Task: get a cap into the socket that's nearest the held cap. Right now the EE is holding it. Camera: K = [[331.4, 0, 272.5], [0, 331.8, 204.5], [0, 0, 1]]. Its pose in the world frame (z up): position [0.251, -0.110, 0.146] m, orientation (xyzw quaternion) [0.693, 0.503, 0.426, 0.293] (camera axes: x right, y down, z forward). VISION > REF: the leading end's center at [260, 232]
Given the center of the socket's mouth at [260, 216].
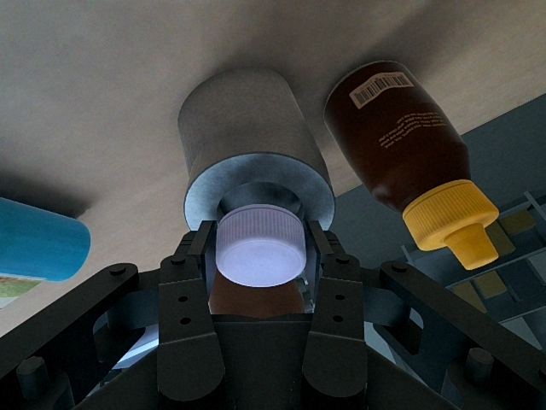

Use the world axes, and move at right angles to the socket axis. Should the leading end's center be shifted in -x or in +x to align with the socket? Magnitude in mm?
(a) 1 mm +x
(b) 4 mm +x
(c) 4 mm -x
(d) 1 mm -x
c

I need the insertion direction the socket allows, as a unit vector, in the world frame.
[0.35, 0.20, -0.92]

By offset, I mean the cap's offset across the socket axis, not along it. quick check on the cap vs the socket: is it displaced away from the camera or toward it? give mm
away from the camera, 5 mm

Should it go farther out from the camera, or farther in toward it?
Farther in toward the camera, 5 mm.

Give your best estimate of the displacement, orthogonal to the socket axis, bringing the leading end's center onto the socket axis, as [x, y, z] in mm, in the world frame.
[-4.2, 1.2, -1.3]

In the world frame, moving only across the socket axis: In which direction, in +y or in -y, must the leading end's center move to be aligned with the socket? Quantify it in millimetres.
+y, 1 mm

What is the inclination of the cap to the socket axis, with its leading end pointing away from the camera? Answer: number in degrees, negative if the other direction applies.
-4

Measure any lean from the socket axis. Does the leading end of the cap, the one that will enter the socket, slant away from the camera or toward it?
toward

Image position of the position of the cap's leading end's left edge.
[217, 232]

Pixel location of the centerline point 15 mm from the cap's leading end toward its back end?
[260, 257]

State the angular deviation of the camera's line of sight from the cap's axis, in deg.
51°

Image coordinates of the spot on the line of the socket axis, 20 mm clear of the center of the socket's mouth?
[261, 247]

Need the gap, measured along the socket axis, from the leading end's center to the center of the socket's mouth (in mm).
6 mm

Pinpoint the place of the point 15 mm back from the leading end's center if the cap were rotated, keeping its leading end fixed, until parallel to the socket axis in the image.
[260, 256]

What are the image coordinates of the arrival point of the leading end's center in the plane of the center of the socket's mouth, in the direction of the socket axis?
[260, 222]

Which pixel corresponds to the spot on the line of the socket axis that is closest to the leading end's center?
[260, 225]
